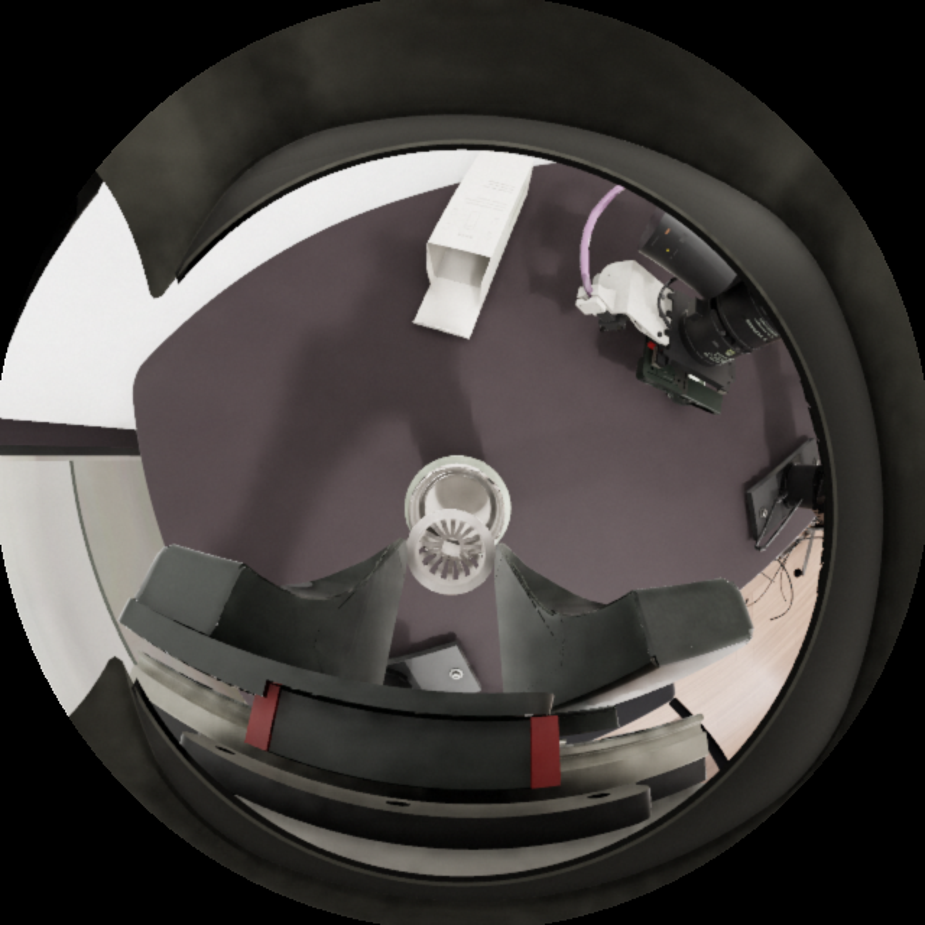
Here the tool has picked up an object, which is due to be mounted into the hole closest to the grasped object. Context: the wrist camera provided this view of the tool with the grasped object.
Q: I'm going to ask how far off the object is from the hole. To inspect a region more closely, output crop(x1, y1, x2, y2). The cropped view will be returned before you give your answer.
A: crop(310, 450, 530, 670)
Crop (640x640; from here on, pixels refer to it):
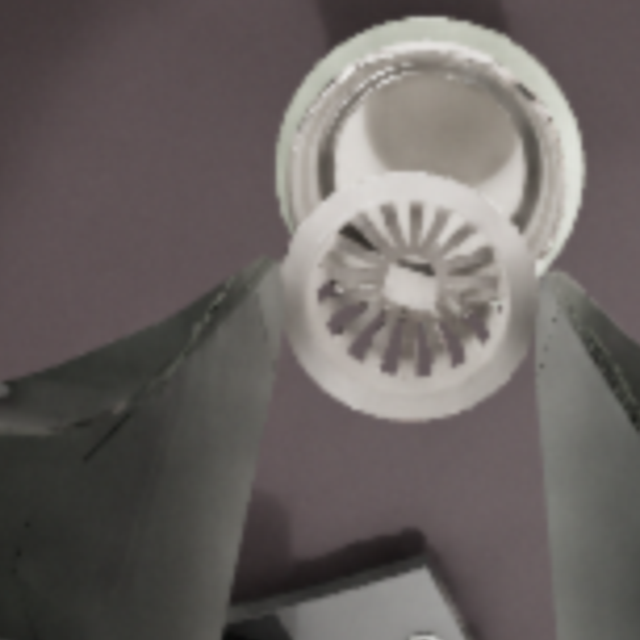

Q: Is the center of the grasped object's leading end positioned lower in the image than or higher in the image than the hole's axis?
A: Lower

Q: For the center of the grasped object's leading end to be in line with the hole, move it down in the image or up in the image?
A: Up
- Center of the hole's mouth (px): [424, 187]
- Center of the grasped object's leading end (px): [412, 276]
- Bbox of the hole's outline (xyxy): [292, 54, 558, 315]
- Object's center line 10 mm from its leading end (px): [410, 290]
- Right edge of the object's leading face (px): [498, 276]
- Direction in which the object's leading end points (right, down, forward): [0.02, 0.00, 1.00]

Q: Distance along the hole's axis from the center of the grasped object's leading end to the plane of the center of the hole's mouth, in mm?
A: Hard to tell from nearly end-on: about 0 to 15 mm. A side view would settle it.
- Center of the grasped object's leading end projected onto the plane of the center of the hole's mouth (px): [413, 275]
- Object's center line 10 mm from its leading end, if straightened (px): [409, 291]
